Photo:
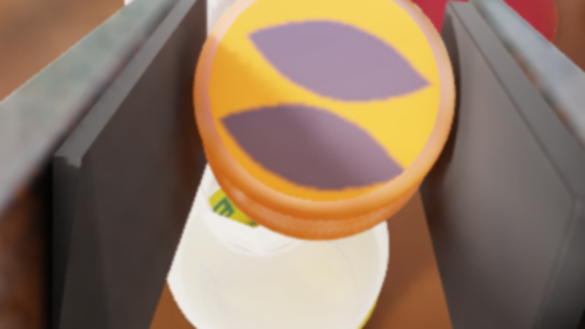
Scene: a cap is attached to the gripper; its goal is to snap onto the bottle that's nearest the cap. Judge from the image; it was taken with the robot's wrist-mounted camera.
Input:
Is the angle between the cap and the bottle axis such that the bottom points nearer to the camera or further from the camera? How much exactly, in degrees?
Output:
11 degrees further
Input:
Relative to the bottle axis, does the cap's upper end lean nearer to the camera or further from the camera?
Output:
Nearer
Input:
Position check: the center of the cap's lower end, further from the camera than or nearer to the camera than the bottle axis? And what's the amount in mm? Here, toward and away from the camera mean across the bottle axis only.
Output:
7.6 mm nearer
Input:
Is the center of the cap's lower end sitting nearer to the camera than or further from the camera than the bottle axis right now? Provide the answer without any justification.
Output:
Nearer
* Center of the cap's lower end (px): x=317, y=127
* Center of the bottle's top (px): x=254, y=167
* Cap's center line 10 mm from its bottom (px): x=320, y=109
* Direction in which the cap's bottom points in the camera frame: [0.03, 0.17, 0.98]
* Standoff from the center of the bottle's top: 32.5 mm
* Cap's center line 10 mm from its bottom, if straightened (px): x=317, y=96
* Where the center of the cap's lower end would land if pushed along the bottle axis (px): x=317, y=193
